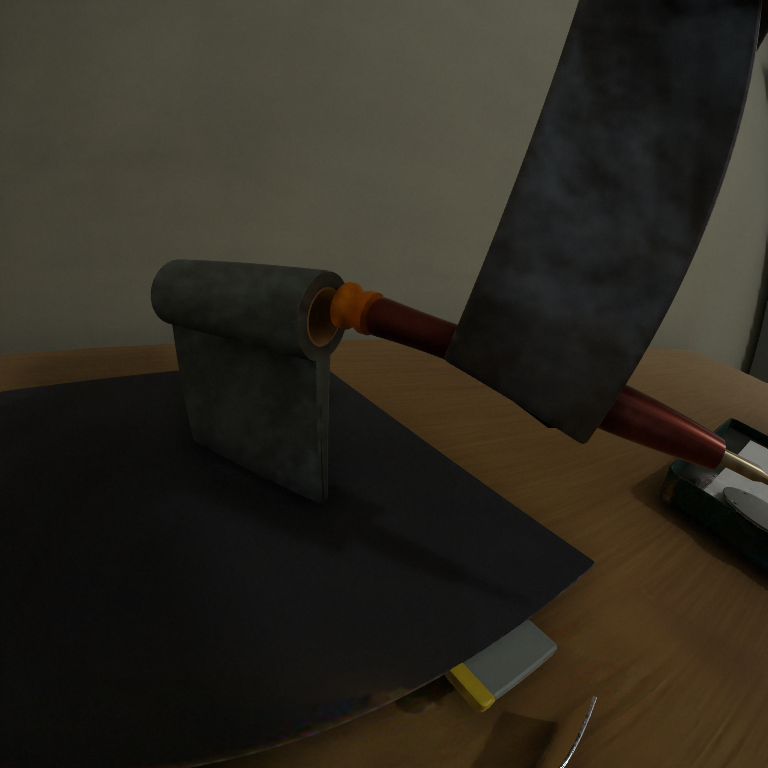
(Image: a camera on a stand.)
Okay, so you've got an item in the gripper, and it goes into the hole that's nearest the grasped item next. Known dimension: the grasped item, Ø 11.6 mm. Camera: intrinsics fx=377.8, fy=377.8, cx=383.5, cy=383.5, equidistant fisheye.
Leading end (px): (343, 304)
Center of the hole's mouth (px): (325, 316)
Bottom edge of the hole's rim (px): (320, 344)
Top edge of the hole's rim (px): (330, 289)
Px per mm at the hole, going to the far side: 2.3
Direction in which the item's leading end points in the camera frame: [-0.83, -0.37, 0.42]
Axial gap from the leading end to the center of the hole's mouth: 2 mm
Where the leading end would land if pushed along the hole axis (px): (336, 302)
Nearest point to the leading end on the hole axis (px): (333, 318)
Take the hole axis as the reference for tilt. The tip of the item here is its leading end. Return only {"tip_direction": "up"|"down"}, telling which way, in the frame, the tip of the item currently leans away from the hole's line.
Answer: {"tip_direction": "up"}
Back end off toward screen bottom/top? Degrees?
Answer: Toward screen bottom, 7°
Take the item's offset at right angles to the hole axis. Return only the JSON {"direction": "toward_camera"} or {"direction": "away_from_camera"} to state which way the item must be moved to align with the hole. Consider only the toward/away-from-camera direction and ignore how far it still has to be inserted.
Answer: {"direction": "toward_camera"}
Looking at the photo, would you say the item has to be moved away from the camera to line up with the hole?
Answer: No
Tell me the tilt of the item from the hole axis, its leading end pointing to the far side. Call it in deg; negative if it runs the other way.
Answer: 4
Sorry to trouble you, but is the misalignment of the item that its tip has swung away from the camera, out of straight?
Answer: Yes
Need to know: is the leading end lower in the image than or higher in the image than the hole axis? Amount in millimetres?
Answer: Higher, 4 mm
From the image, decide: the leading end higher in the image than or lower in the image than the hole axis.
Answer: Higher
